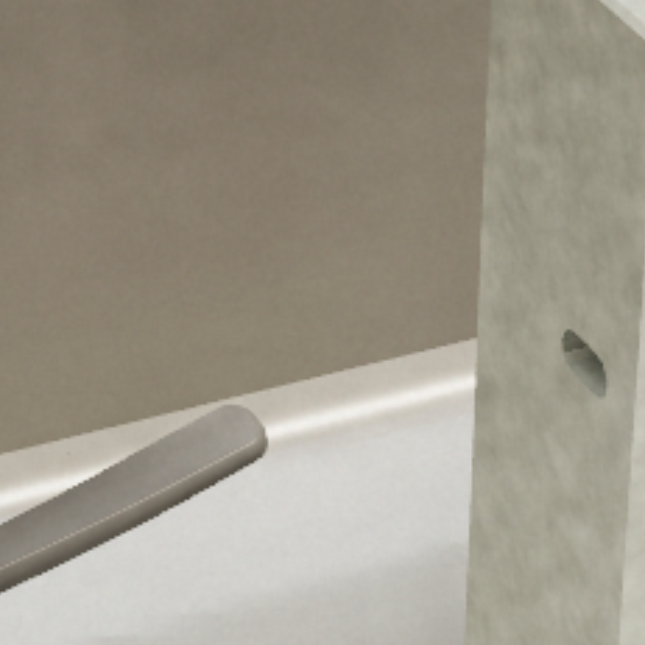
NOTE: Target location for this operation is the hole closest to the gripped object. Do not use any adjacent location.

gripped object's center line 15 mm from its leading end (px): (103, 506)
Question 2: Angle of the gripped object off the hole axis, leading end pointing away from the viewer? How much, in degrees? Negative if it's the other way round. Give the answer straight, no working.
-11
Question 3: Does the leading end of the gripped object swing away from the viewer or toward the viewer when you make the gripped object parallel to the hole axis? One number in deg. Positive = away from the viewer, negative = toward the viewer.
11
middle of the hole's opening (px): (584, 363)
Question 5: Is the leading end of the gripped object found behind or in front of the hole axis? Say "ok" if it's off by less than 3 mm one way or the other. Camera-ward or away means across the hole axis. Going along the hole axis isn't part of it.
behind
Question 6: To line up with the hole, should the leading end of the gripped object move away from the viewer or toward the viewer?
toward
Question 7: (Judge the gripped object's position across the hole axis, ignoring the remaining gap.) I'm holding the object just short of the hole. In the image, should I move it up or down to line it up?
down
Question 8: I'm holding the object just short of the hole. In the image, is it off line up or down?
up
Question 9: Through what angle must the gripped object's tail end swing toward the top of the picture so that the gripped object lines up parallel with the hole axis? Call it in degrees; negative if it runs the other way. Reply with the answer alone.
14
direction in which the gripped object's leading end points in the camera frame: [0.86, -0.46, 0.21]
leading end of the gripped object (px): (260, 422)
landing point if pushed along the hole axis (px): (535, 353)
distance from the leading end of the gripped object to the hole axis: 9.3 mm
